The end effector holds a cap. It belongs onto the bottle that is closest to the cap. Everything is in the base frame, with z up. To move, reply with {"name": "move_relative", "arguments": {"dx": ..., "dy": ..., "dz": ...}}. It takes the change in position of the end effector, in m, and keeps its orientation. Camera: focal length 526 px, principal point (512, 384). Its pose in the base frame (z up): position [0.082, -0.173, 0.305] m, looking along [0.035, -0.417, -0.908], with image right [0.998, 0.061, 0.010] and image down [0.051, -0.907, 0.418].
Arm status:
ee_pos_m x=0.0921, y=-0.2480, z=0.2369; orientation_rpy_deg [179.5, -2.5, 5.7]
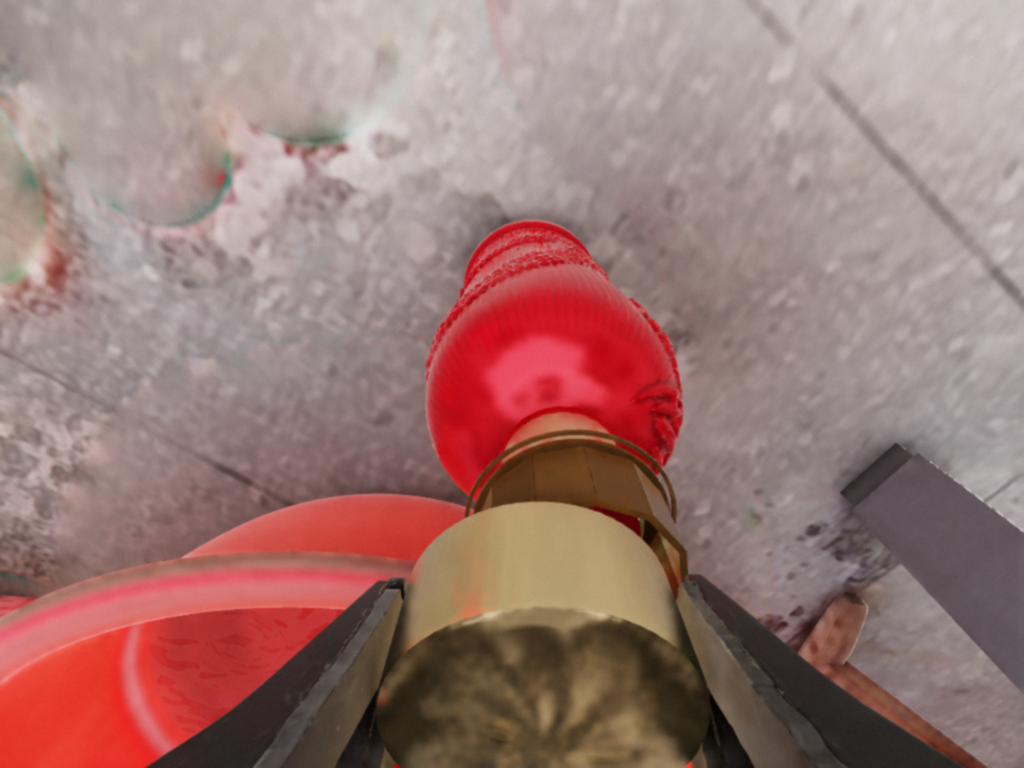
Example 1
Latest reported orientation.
[179.5, -2.5, 5.7]
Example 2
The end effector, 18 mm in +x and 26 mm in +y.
{"name": "move_relative", "arguments": {"dx": 0.0180, "dy": 0.0260, "dz": 0.0000}}
